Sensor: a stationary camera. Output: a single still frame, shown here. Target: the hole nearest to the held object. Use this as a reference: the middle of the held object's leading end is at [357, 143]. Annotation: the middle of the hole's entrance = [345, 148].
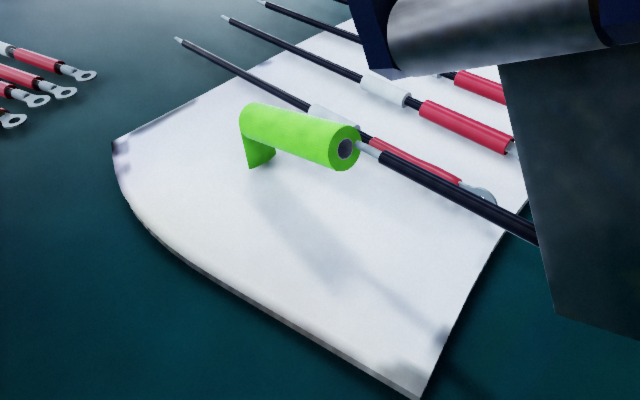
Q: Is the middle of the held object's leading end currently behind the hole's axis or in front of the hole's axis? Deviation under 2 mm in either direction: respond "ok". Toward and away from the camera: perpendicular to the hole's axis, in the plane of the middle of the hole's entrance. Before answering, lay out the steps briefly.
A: Leading end at [357, 143], hole at [345, 148]
Gap along the axis ≈ 0.5 mm
Pushed straight in, it lands at [355, 143]
Its miss has a component of 8.3 px away from the viewer
Scale that way ≈ 2.36 px/mm
Offset = 8.3 / 2.36 = 3.5 mm
Final answer: Behind
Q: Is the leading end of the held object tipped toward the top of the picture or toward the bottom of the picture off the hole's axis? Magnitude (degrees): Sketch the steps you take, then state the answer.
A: Leading end at [357, 143]
50 mm back along its center line: [520, 227]
If it were straight, that would be at [528, 193]
The difference has a component of 35.0 px toward the bottom of the picture
At about 4.72 px/mm, that's 35.0 / 4.72 = 7.4 mm
Its back end leans asin(7.4 / 50) = 9° that way, so its leading end points toward the top of the picture
Final answer: Up, 9 deg
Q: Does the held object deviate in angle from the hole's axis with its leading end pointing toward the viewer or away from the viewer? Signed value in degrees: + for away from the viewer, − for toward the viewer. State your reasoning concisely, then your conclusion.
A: If it were straight, the held object would be seen about 48° from end-on
It's seen about 54° from end-on
Its back end leans 54 - 48 = 6° away from the viewer, so its leading end points toward the viewer
Final answer: -6
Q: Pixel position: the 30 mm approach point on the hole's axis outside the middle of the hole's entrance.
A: [432, 176]
